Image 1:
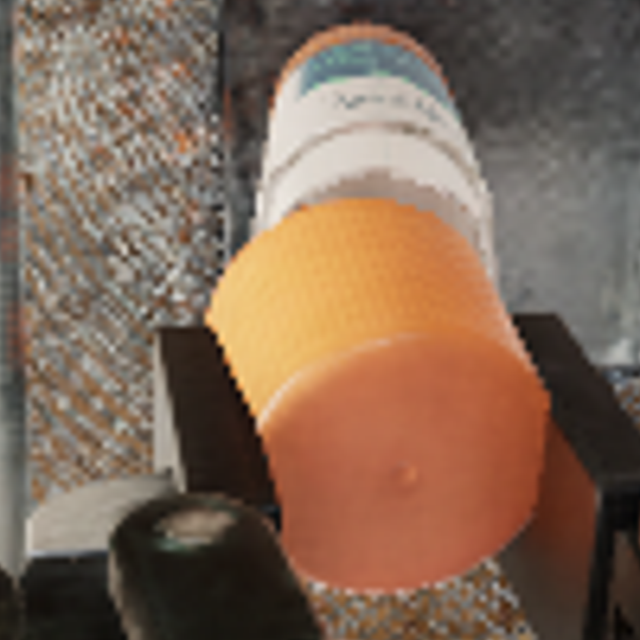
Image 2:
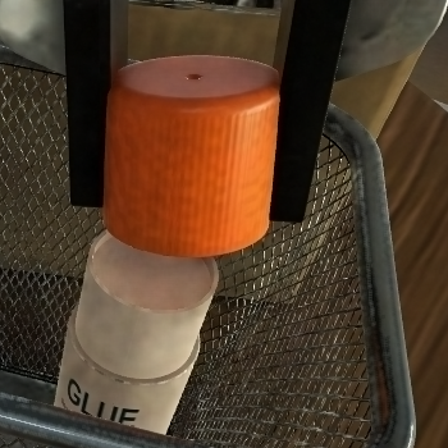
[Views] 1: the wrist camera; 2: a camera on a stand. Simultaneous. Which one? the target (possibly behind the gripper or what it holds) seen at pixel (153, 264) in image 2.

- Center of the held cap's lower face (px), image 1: x=350, y=327
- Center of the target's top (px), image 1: x=378, y=283
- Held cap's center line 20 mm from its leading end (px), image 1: x=392, y=445
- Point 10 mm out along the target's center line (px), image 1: x=381, y=311
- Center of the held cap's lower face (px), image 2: x=183, y=219
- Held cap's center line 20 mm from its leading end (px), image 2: x=192, y=104
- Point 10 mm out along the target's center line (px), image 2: x=164, y=223
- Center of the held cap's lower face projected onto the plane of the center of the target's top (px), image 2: x=170, y=262
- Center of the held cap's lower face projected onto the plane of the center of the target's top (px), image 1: x=348, y=297

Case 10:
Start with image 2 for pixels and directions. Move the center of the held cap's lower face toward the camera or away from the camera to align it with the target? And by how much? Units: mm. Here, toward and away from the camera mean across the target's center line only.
Toward, 2 mm

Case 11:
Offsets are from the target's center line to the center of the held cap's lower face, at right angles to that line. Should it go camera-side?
Yes.

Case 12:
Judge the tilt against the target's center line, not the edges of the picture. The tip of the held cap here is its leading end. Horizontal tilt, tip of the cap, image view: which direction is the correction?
Left

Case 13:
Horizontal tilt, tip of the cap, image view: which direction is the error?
Right

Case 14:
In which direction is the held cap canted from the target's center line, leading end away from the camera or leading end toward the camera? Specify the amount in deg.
Toward, 13.2 degrees
